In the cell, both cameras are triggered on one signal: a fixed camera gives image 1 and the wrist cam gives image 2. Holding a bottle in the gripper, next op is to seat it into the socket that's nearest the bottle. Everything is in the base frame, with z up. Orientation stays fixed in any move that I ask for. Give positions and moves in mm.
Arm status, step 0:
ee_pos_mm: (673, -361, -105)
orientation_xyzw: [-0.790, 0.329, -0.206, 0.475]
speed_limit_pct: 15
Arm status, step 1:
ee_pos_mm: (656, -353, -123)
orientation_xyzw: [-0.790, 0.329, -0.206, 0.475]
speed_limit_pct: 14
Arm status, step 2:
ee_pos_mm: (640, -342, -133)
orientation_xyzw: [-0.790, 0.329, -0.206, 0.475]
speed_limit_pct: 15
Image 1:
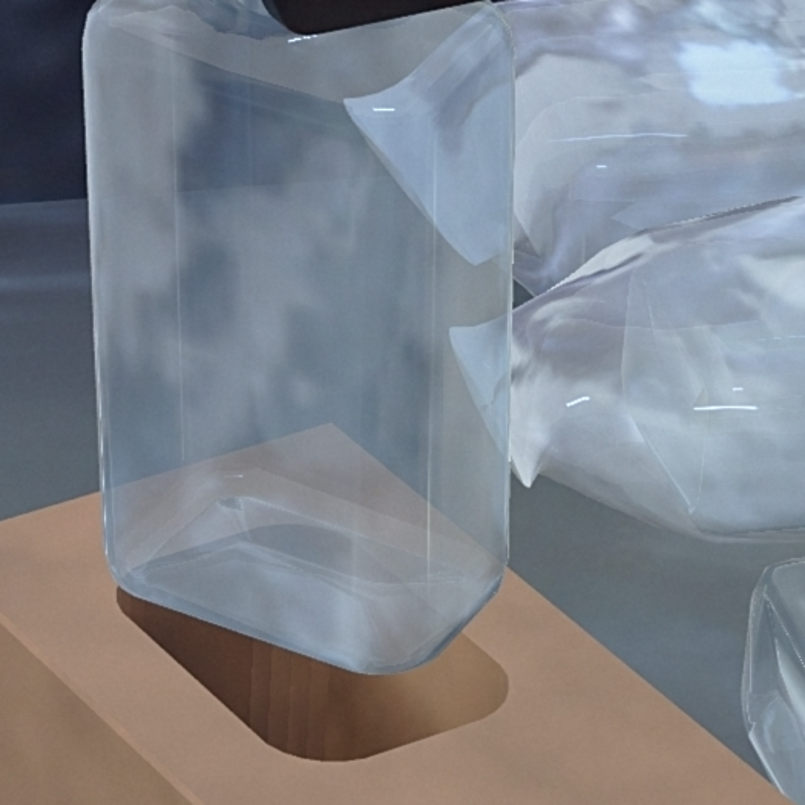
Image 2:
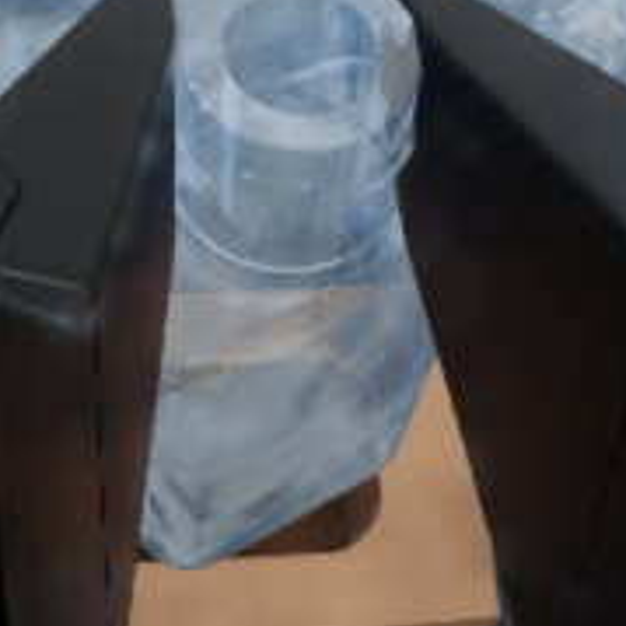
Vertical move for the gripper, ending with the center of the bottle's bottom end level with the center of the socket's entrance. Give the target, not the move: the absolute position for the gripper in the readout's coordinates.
(640, -342, -138)
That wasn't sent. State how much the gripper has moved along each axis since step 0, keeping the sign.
(-33, 19, -28)
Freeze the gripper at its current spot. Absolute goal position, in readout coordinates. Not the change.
(640, -342, -133)
